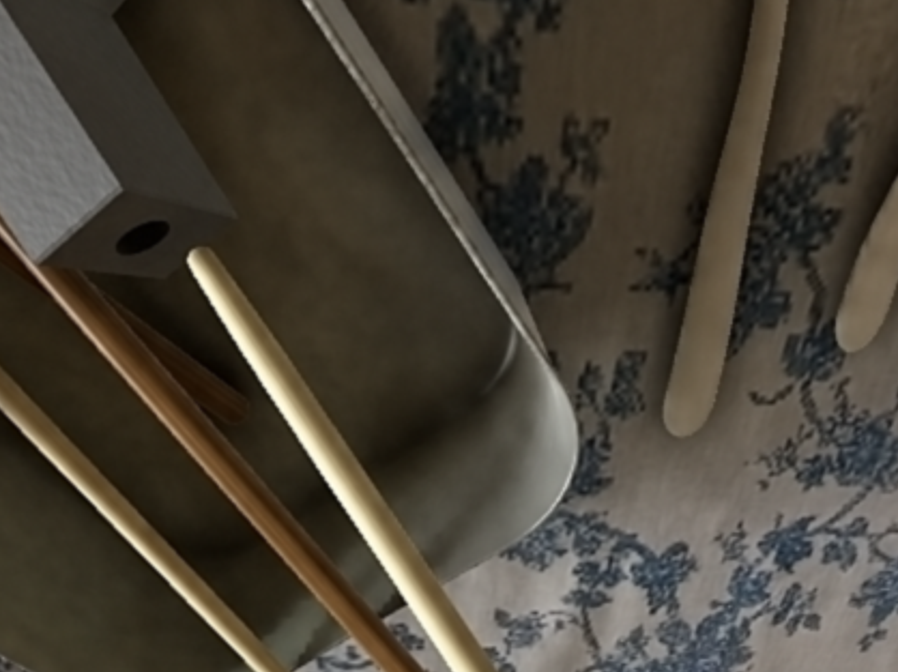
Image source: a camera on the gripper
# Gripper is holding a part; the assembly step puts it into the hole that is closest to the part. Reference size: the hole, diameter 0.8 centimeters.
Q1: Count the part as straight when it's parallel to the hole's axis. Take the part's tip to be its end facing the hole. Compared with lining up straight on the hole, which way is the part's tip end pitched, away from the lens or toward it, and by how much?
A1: Away from the lens, 7°

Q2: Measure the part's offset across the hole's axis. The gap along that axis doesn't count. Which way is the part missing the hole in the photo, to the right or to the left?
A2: It's missing it to the right.
